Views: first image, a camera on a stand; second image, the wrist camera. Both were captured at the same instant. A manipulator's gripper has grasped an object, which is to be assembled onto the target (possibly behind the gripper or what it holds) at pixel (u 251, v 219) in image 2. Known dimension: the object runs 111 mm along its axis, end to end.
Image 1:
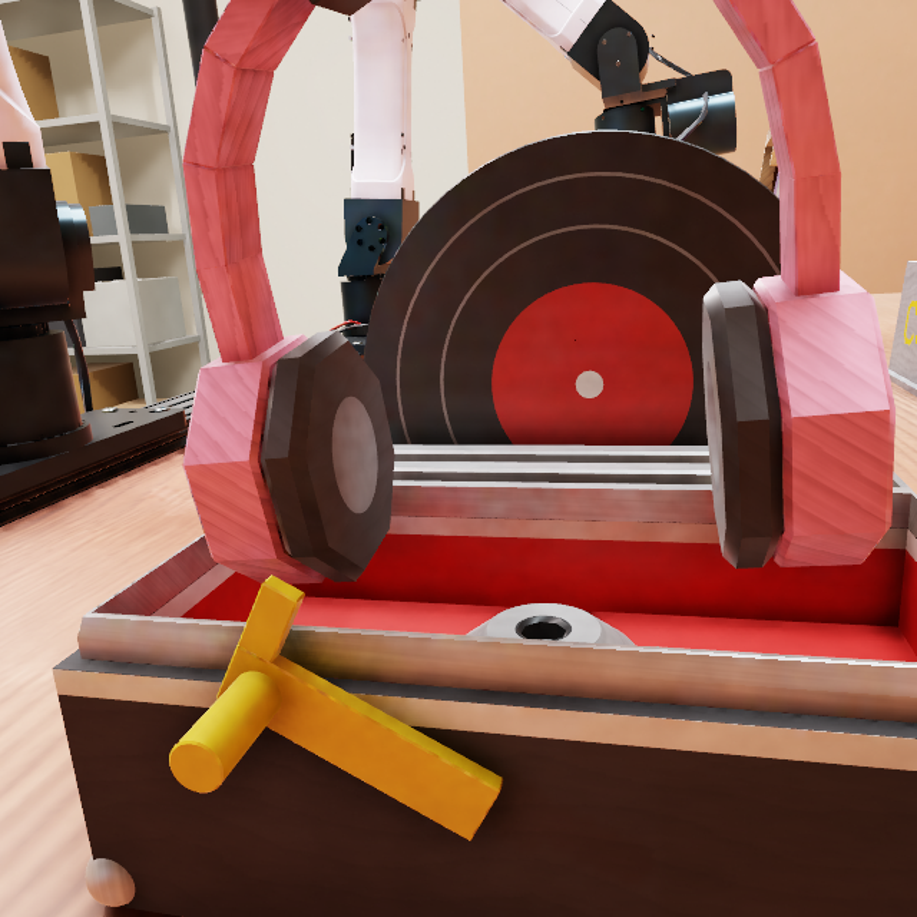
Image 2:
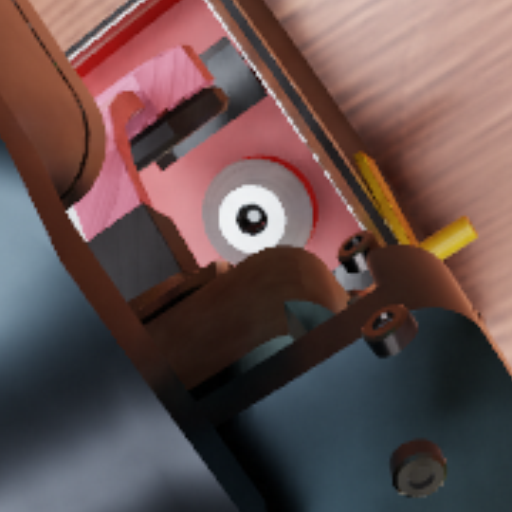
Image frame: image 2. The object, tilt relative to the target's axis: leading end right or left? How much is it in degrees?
9° left
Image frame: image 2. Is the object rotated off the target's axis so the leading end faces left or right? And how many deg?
9° left
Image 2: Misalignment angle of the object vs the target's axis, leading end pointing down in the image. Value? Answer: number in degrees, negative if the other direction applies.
1
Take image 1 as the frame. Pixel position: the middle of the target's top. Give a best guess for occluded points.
(543, 628)
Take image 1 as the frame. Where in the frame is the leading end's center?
(540, 550)
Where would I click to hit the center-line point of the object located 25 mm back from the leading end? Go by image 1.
(521, 426)
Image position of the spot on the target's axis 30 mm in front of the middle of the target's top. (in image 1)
(538, 480)
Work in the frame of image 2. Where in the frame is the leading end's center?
(240, 229)
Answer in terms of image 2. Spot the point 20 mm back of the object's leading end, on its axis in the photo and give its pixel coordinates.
(233, 242)
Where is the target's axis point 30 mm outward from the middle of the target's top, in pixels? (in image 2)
(227, 238)
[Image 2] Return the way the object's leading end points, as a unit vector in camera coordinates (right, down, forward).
[0.22, -0.16, 0.96]
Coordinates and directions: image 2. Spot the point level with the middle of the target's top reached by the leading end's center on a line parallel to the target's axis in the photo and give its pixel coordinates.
(253, 219)
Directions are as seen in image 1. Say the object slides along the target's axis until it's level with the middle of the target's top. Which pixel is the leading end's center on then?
(542, 629)
